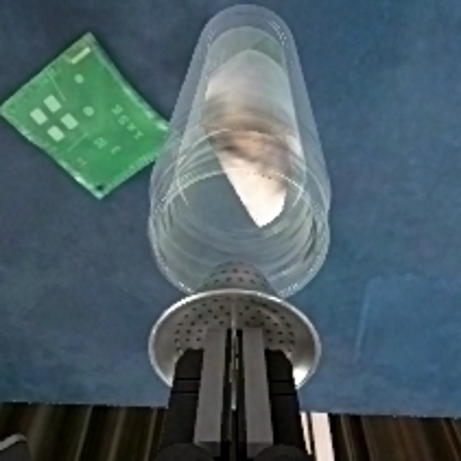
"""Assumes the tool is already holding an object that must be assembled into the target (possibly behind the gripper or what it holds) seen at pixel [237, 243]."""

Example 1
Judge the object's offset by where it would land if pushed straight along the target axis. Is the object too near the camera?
No
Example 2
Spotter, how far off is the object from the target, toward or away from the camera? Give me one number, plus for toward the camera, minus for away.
-15.6 mm
